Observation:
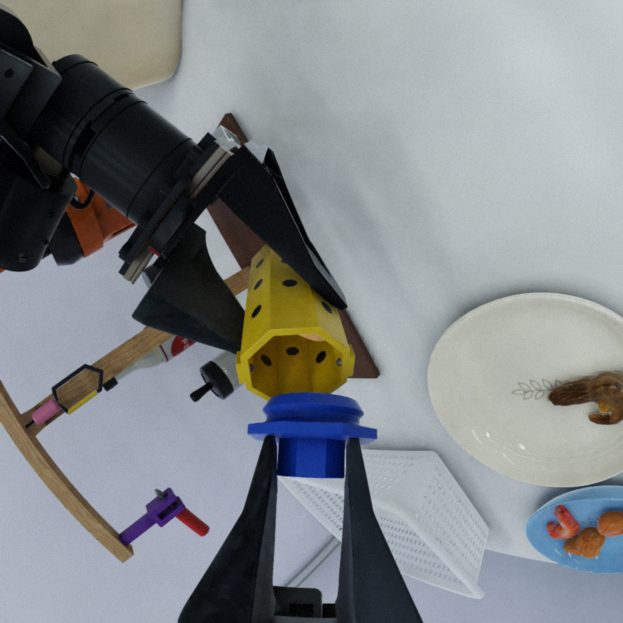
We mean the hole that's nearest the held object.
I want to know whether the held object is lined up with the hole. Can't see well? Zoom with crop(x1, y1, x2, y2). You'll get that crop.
crop(240, 270, 470, 500)
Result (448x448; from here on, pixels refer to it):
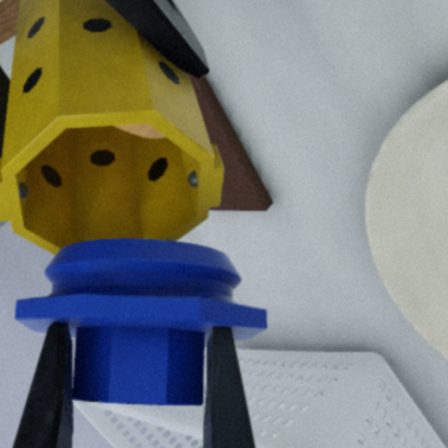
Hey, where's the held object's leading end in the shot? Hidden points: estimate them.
[143, 259]
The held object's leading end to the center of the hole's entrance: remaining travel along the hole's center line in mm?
19 mm
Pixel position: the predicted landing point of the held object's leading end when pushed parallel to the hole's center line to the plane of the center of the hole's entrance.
[134, 195]
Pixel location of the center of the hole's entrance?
[110, 197]
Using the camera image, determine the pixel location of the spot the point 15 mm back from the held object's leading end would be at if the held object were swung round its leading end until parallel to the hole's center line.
[152, 319]
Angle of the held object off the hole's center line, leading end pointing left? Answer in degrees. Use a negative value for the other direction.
-10
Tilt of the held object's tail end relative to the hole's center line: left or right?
Left
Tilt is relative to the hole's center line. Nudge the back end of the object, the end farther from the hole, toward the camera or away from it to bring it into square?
Toward the camera
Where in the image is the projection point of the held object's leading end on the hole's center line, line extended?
[116, 261]
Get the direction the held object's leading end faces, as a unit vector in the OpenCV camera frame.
[0.04, -0.88, 0.48]
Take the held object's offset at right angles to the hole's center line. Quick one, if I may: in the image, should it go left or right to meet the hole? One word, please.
left
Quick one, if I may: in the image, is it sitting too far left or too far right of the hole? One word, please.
right
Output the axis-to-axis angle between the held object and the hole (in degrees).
29
